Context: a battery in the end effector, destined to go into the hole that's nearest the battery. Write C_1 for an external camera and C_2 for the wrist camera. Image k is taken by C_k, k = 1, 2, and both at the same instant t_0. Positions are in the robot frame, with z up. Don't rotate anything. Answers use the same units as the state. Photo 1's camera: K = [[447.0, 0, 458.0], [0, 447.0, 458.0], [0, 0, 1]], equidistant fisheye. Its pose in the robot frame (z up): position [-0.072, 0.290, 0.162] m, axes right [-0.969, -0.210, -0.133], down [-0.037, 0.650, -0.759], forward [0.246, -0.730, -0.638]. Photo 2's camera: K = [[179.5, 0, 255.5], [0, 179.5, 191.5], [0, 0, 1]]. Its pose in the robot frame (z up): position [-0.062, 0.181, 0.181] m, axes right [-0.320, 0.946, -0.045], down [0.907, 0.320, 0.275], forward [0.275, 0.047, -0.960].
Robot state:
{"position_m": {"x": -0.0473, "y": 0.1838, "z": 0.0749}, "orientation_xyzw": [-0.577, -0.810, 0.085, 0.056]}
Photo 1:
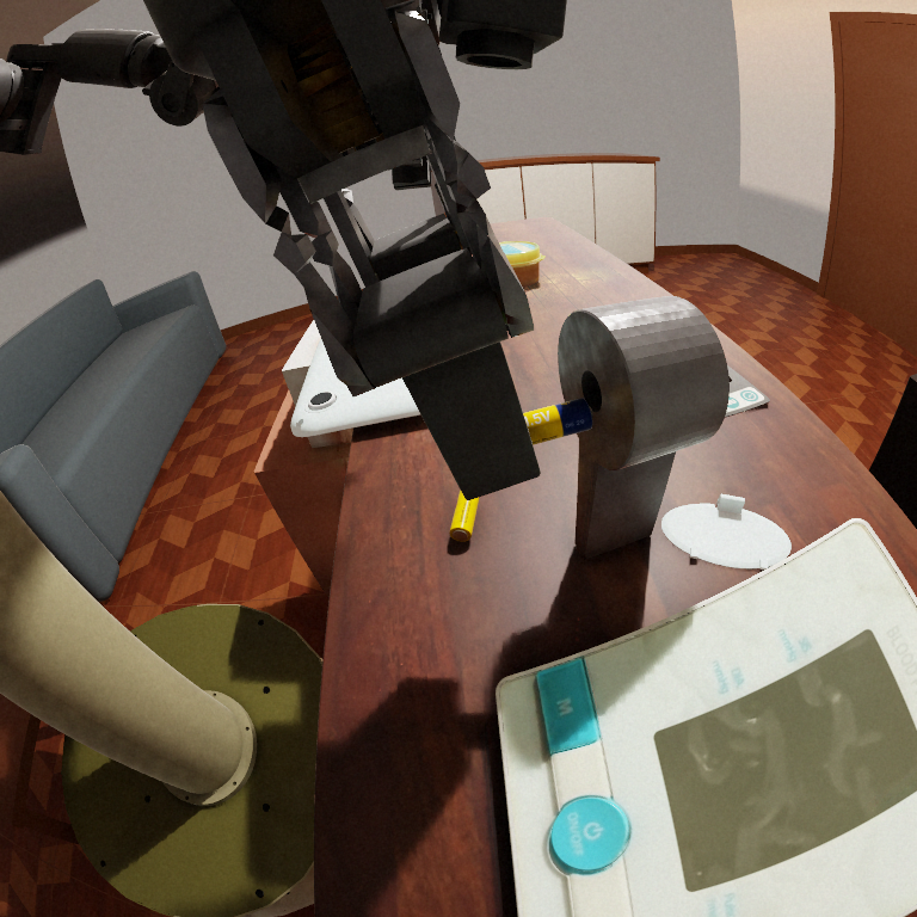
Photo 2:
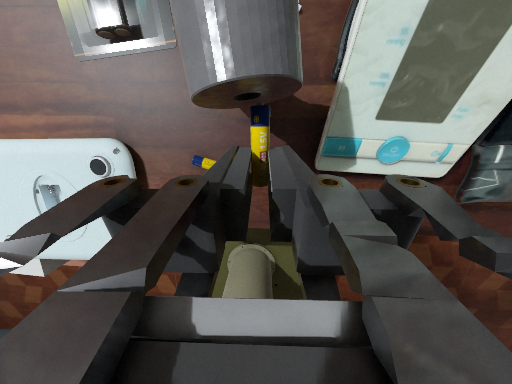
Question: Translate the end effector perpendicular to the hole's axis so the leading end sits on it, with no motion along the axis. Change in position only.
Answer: {"x": 0.0027, "y": -0.0053, "z": 0.0035}
